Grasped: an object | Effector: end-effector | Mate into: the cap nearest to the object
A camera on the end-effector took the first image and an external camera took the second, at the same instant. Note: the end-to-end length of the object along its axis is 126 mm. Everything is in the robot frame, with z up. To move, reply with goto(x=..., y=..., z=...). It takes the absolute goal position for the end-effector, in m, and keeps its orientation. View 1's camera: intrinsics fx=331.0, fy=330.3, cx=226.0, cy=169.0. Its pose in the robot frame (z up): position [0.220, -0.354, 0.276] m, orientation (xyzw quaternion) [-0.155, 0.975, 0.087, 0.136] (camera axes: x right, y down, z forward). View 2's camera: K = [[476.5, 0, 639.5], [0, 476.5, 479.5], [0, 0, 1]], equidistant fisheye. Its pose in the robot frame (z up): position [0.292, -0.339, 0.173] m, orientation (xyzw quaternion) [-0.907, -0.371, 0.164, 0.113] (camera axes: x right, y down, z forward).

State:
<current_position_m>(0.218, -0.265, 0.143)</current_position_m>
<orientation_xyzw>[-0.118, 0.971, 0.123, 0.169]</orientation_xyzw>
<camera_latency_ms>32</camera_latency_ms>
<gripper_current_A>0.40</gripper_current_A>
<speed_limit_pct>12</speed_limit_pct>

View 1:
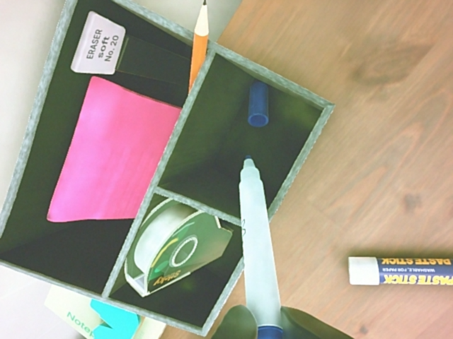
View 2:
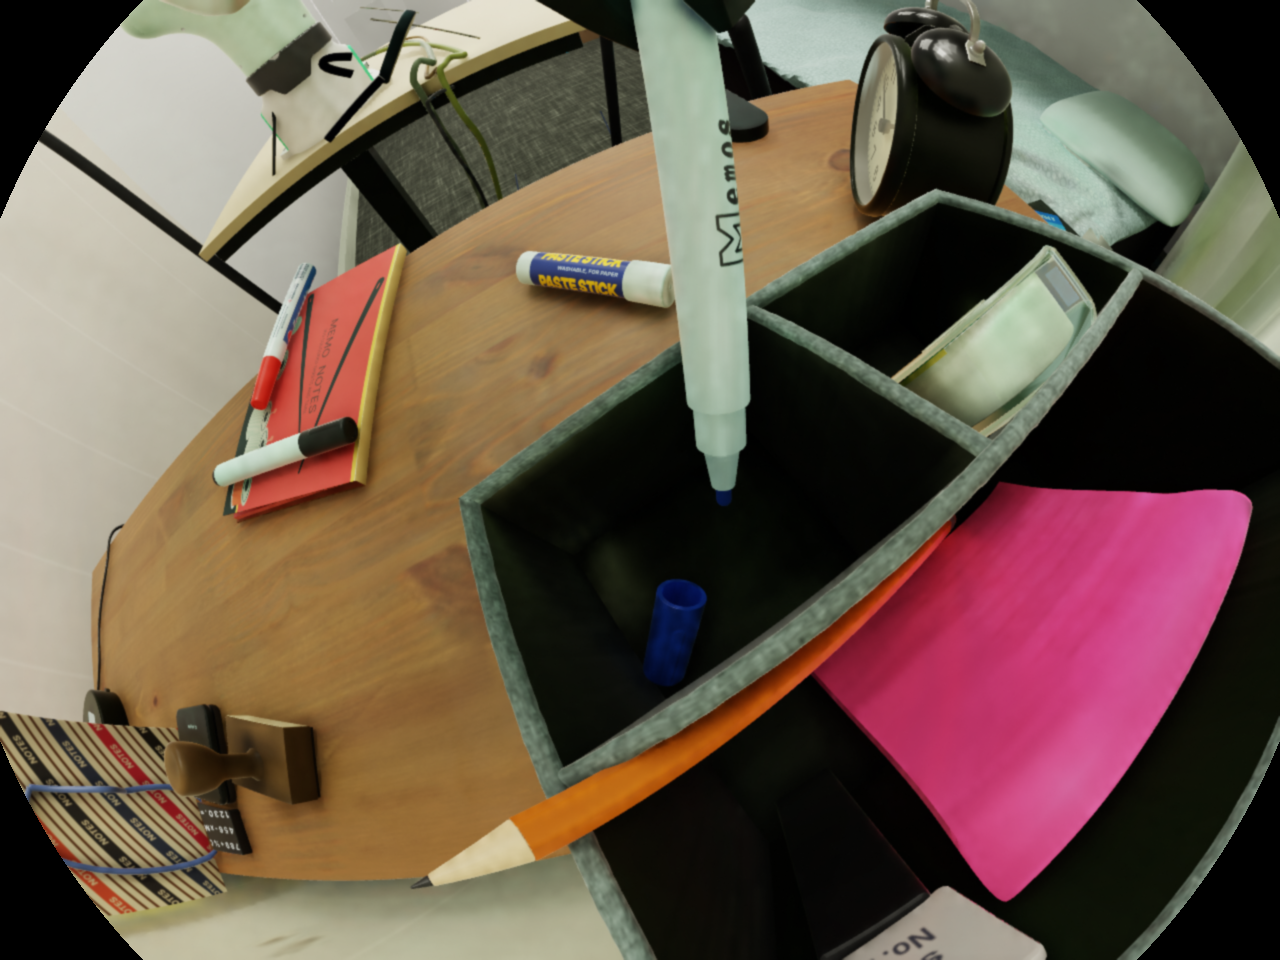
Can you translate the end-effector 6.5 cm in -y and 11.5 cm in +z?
goto(x=0.218, y=-0.330, z=0.258)
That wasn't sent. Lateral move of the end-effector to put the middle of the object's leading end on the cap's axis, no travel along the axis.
goto(x=0.212, y=-0.267, z=0.142)
